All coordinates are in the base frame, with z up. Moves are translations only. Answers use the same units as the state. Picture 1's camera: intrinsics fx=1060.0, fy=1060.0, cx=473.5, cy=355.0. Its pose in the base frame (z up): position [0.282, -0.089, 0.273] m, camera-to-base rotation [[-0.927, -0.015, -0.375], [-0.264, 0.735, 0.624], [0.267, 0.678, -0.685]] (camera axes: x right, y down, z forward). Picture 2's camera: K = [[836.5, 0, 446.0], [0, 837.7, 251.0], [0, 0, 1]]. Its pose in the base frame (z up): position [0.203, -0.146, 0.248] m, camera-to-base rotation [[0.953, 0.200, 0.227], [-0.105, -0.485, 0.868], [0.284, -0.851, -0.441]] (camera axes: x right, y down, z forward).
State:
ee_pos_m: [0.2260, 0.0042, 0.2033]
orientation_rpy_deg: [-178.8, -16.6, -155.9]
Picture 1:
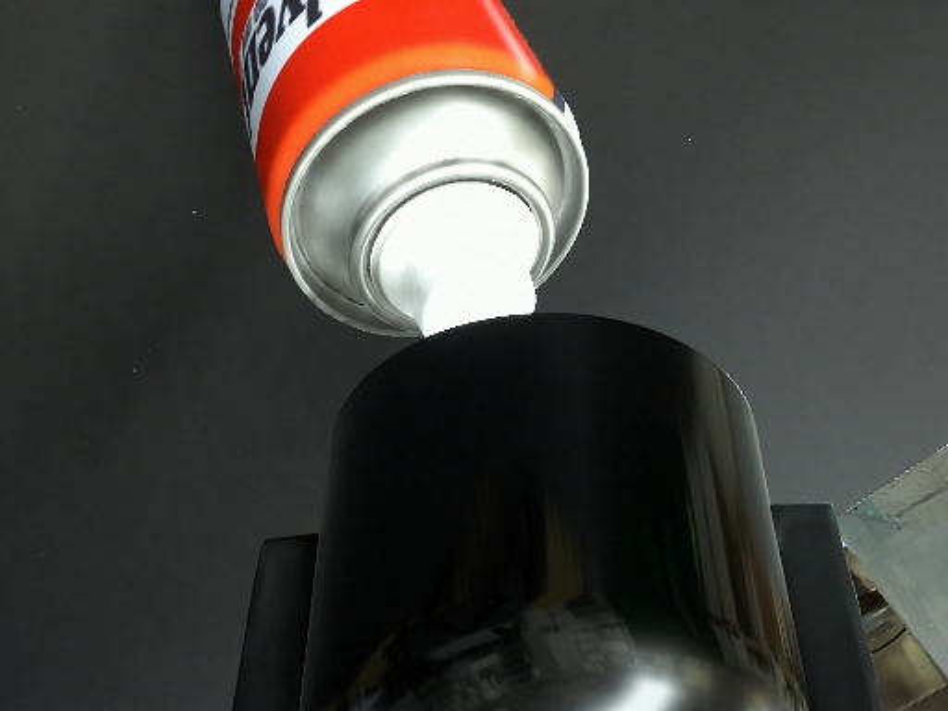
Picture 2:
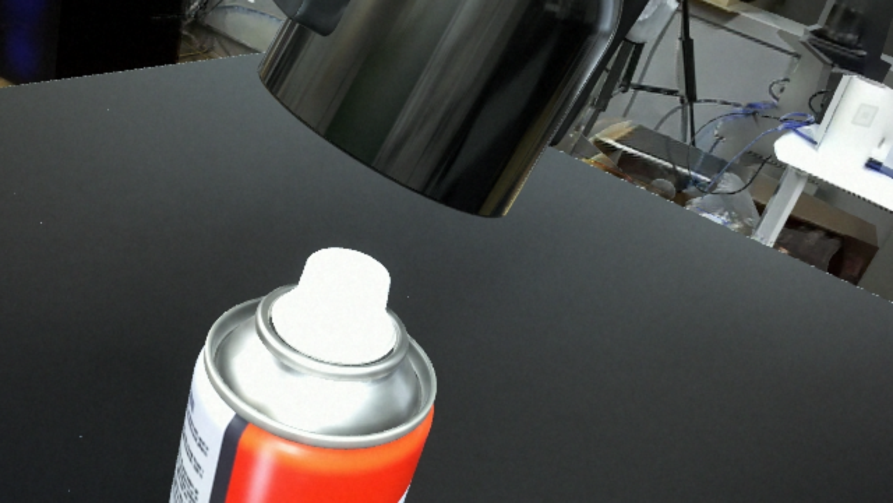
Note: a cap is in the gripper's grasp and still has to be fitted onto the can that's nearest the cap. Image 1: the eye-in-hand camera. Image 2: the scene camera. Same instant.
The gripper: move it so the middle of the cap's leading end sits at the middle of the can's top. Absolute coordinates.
[0.2258, 0.0042, 0.1744]

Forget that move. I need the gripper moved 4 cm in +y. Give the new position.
[0.2260, 0.0442, 0.2033]

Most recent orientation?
[-178.8, -16.6, -155.9]
